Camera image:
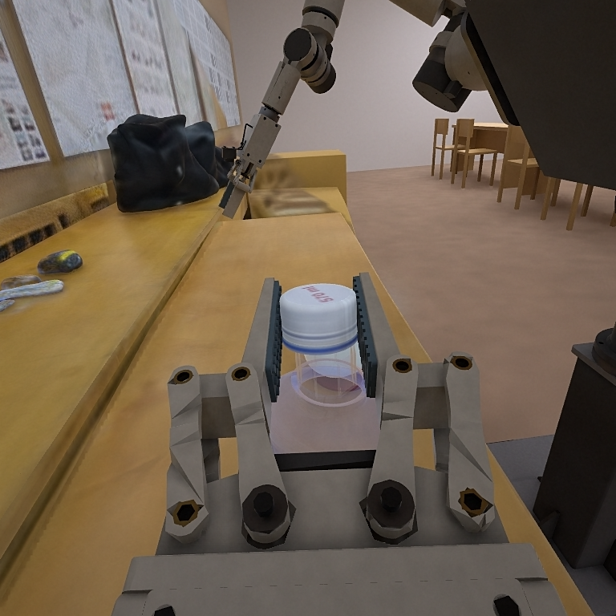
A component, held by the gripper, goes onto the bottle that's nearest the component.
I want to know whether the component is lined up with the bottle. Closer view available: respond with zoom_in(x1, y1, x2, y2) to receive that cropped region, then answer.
zoom_in(260, 260, 390, 390)
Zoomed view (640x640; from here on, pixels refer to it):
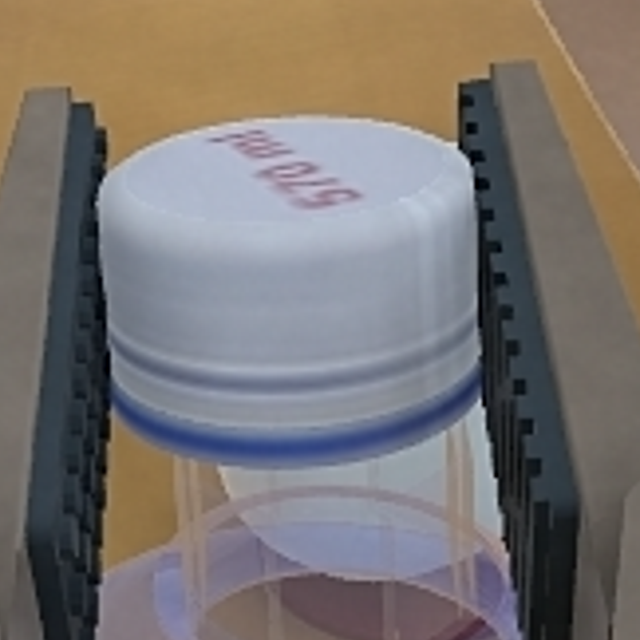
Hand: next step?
Swing the component's tail end 7 degrees to the near side, pivoting on its lower end. Move the component 2 mm right and 3 mm to the near side. Then push it straight on.
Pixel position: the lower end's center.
(297, 384)
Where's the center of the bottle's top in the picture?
(318, 434)
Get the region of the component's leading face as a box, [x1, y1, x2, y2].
[111, 312, 484, 471]
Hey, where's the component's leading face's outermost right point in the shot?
(484, 374)
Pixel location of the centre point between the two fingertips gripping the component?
(285, 175)
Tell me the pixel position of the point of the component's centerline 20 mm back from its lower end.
(284, 176)
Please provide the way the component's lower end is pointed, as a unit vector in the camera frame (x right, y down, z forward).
[0.07, 0.94, 0.35]
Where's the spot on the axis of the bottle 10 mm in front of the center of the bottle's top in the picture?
(313, 339)
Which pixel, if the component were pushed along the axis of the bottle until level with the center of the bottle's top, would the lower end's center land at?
(299, 419)
